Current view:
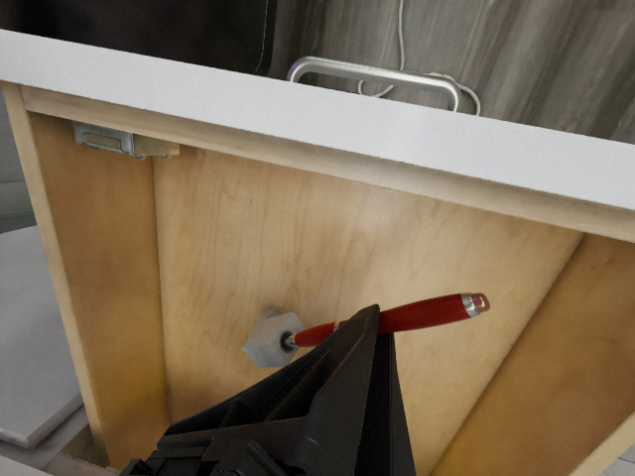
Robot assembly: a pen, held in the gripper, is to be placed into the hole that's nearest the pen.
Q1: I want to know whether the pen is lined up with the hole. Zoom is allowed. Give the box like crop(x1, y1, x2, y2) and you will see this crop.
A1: crop(240, 300, 340, 400)
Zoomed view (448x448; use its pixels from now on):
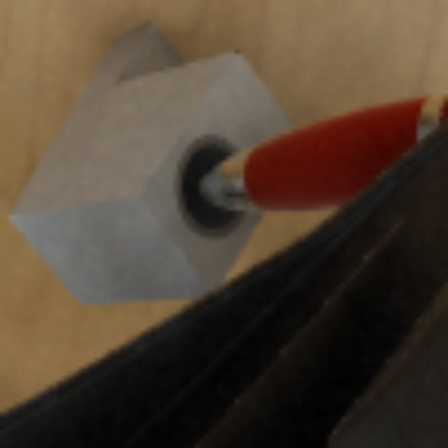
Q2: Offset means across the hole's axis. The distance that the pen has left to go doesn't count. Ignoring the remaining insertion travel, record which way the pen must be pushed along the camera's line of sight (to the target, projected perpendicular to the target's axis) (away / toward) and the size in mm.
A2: Away, 4.4 mm
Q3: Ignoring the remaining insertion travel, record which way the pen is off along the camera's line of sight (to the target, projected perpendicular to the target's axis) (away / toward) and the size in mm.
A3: Toward, 4.4 mm
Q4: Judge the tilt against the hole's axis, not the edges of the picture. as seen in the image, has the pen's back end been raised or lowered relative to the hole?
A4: it's been raised.
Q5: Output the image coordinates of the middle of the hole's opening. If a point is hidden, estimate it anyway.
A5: [213, 186]
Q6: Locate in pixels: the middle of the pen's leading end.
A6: [207, 189]
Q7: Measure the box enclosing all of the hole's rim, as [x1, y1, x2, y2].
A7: [182, 144, 242, 229]
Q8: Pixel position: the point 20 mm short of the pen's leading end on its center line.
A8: [287, 172]
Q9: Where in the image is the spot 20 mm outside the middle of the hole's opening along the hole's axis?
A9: [290, 174]
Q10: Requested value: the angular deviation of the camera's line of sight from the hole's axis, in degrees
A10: 39.1°
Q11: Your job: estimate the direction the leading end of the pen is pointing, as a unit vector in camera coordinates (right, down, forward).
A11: [-0.71, 0.38, 0.59]
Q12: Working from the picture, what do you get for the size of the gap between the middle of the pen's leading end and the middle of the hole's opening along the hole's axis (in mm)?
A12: 3.9 mm
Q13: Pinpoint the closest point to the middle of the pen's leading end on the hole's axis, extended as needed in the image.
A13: [227, 184]
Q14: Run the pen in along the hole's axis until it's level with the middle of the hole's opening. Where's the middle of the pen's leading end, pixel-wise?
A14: [193, 191]
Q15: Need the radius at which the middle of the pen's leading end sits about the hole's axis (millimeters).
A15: 4.4 mm
